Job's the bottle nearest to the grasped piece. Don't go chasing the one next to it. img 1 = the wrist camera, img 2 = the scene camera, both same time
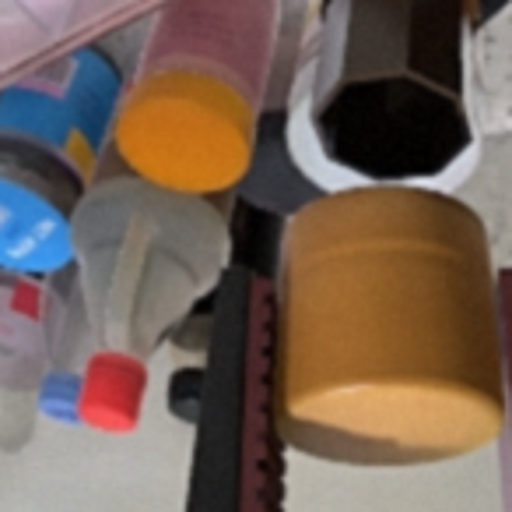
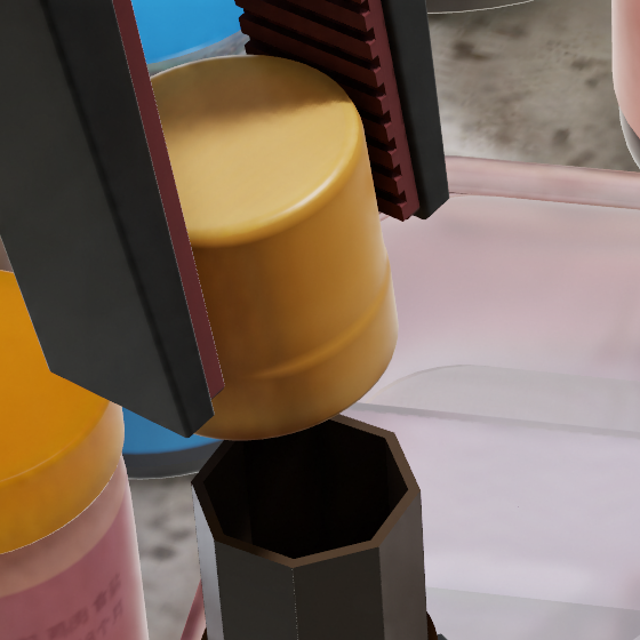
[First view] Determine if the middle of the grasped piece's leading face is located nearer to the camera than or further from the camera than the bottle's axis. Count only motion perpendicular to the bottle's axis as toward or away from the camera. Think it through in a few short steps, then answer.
The first view: leading end at (385, 243), bottle at (391, 129)
The second view: leading end at (264, 346), bottle at (304, 484)
Let g be the gap along the axis, d the offset away from the first view's camera, and s the offset to the right in the first view
s ≈ 0.3 mm
In the first view it looks 18.1 mm out along the axis: 0.73 g + 0.68 d = 18.1
In the second view it looks -3.5 mm across the axis (right is positive): -0.67 d - 0.74 s = -3.5
Solving: g = 20.2 mm, d = 4.9 mm
Final answer: Further
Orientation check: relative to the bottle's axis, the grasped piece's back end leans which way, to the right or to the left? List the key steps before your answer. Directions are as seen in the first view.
Leading end at (385, 243)
30 mm back along its center line: (390, 419)
If it were straight, that would be at (373, 413)
The difference has a component of 16.6 px to the right
At about 7.0 px/mm, that's 16.6 / 7.0 = 2.4 mm
Its back end leans asin(2.4 / 30) = 5° that way, so its leading end points to the left
Final answer: Right
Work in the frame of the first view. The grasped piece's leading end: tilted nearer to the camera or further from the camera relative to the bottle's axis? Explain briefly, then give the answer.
If it were straight, the grasped piece would be seen about 54° from end-on
It's seen about 58° from end-on
Its back end leans 58 - 54 = 4° further from the camera, so its leading end points nearer to the camera
Final answer: Nearer
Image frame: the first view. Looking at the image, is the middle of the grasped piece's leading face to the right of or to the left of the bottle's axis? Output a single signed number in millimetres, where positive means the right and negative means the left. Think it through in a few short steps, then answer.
Leading end at (385, 243), bottle at (391, 129)
Gap along the axis ≈ 20.1 mm
Pushed straight on, it lands at (391, 149)
Its miss has a component of 1.8 px to the right
Scale that way ≈ 5.79 px/mm
Offset = 1.8 / 5.79 = 0.3 mm
Final answer: 0.3
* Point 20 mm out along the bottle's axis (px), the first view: (384, 223)
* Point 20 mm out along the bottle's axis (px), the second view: (294, 364)
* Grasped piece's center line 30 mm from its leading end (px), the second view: (219, 156)
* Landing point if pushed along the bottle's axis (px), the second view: (275, 467)
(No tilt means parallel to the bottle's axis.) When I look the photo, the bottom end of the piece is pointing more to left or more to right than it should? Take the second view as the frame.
right
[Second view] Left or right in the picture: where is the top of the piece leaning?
Left
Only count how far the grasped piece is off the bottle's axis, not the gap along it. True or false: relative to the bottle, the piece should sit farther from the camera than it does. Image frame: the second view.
False
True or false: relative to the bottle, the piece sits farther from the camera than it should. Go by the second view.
True
